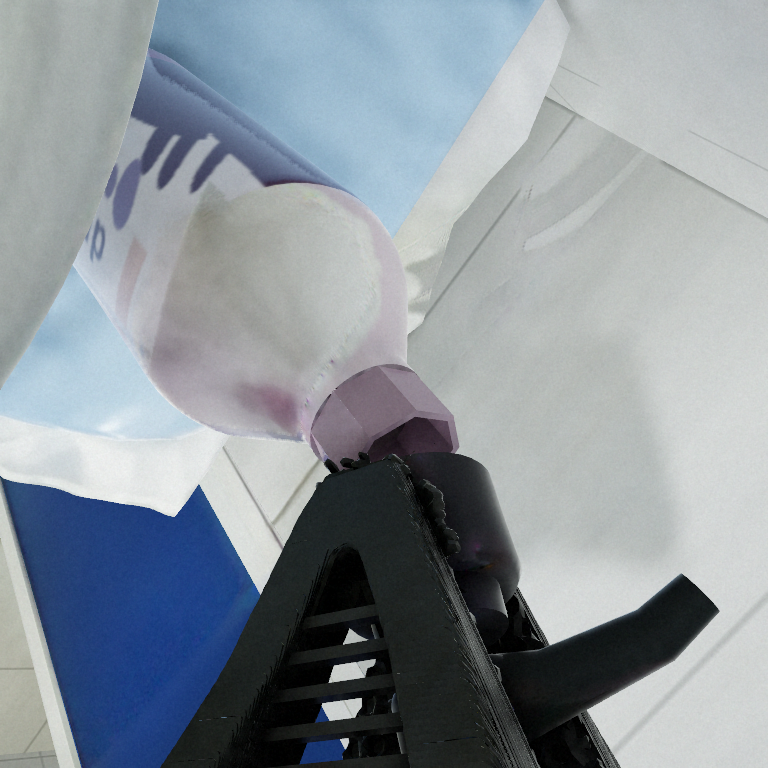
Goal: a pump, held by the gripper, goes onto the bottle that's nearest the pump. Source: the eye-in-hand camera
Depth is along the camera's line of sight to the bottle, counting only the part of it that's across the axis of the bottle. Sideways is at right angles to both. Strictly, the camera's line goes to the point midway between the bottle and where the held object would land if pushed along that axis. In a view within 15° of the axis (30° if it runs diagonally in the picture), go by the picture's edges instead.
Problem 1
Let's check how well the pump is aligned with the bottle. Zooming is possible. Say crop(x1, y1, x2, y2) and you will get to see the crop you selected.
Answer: crop(170, 230, 550, 610)
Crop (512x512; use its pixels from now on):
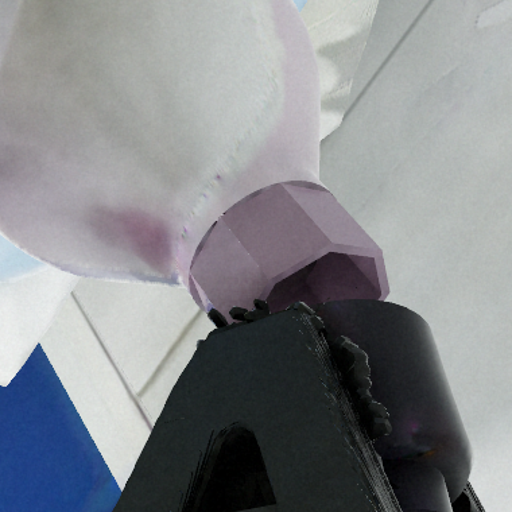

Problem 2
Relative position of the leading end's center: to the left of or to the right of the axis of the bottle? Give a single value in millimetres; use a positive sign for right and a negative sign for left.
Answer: -4.5

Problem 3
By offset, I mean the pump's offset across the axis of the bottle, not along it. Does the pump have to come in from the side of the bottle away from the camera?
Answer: No

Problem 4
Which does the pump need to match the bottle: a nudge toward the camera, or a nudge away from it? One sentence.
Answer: It needs a nudge away from the camera.

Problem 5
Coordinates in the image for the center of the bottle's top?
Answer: (316, 313)

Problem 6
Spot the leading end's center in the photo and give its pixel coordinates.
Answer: (318, 371)

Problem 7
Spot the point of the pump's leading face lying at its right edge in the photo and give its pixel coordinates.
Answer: (429, 325)

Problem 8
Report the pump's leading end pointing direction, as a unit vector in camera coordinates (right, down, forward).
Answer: [-0.22, -0.74, 0.63]

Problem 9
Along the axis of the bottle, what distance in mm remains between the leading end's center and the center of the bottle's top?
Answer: 11.2 mm

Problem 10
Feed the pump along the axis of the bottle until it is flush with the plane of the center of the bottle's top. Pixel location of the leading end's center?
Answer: (276, 315)
